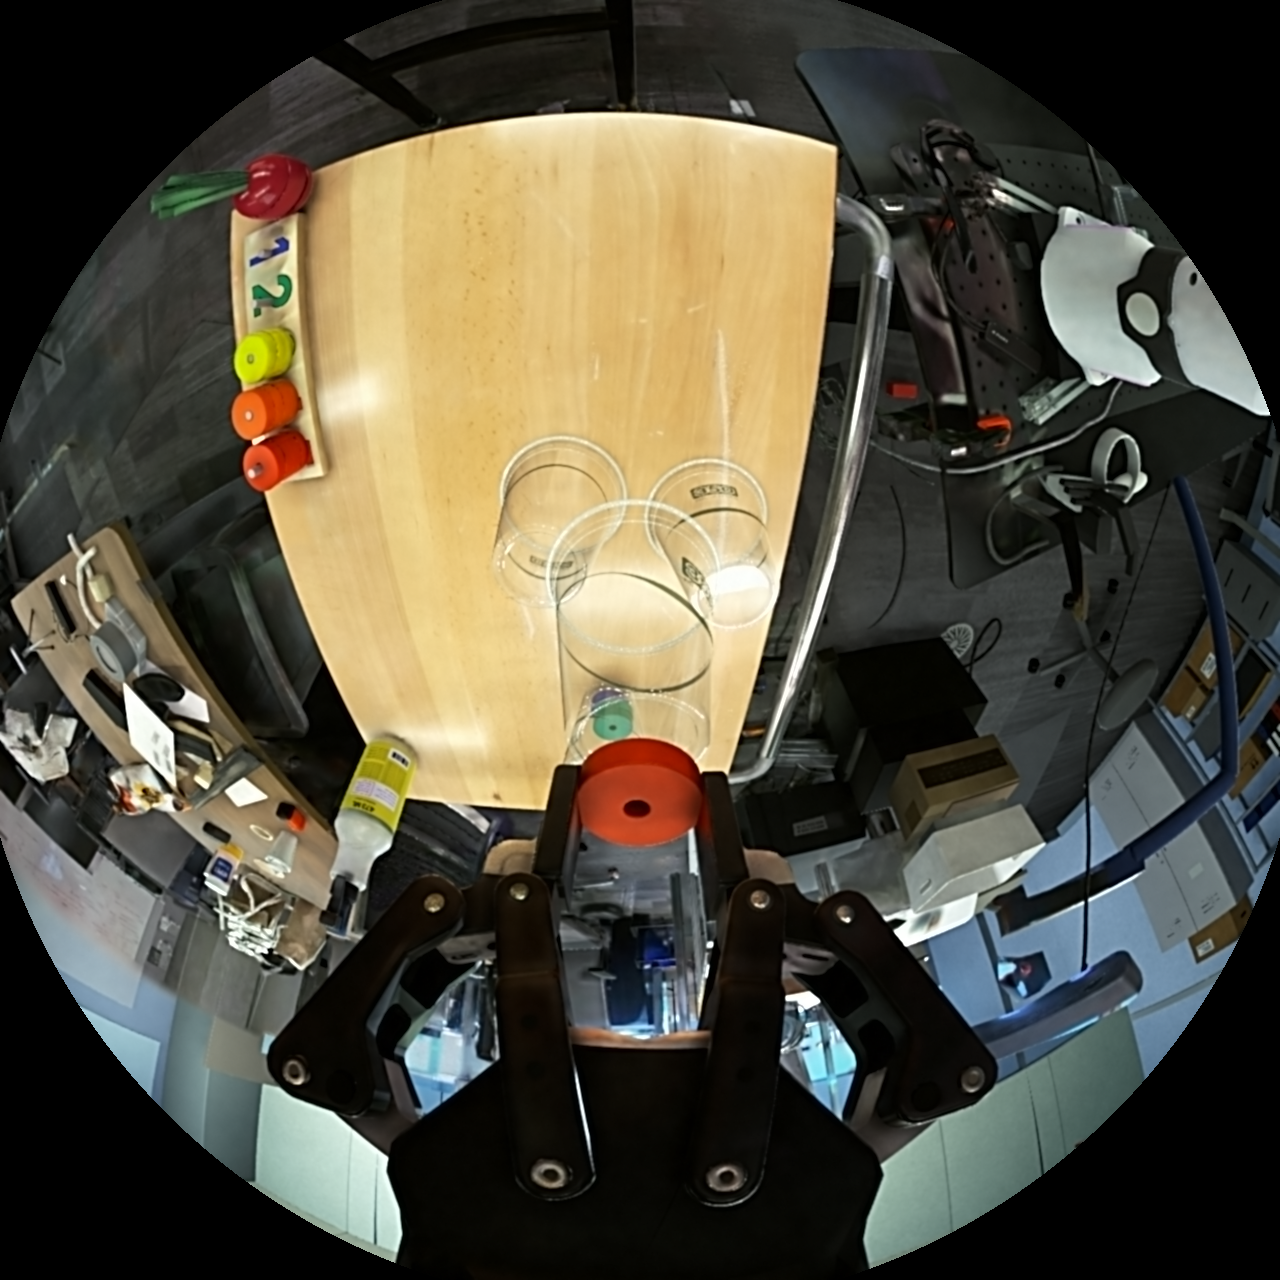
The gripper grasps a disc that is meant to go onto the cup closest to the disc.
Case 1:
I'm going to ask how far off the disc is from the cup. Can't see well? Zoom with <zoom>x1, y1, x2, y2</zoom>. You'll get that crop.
<zoom>460, 580, 770, 890</zoom>
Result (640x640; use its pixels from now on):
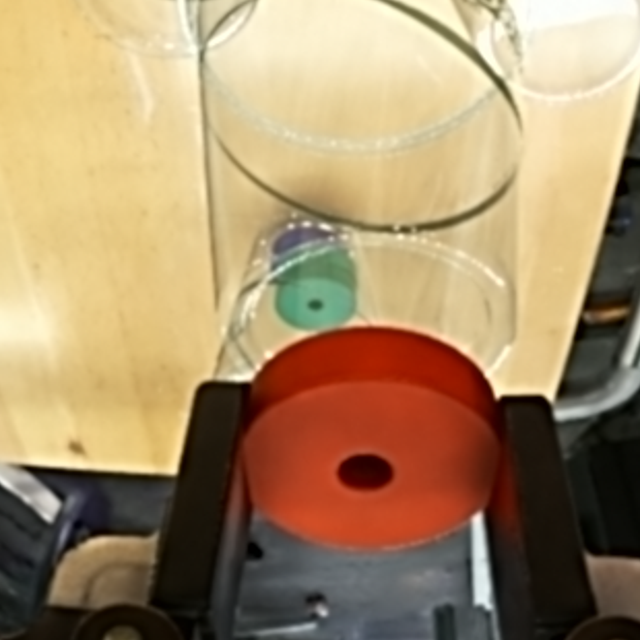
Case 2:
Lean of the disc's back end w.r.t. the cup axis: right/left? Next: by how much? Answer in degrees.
left, 1°
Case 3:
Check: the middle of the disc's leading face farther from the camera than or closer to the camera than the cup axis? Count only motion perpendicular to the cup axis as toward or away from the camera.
closer
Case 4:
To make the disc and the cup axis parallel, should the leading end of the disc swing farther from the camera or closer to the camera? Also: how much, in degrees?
closer, 9°
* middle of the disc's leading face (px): (370, 419)
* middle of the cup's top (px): (368, 323)
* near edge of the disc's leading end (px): (367, 323)
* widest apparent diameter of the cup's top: 240 px
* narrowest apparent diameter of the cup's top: 154 px
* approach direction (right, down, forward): [-0.03, -0.61, 0.79]
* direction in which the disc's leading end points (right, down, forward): [0.00, -0.48, 0.88]
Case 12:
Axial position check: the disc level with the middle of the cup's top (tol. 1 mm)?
no
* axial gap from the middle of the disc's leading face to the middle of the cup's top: 27.0 mm
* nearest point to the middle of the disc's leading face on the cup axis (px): (372, 457)
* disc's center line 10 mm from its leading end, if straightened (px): (371, 478)
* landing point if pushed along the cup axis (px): (365, 283)
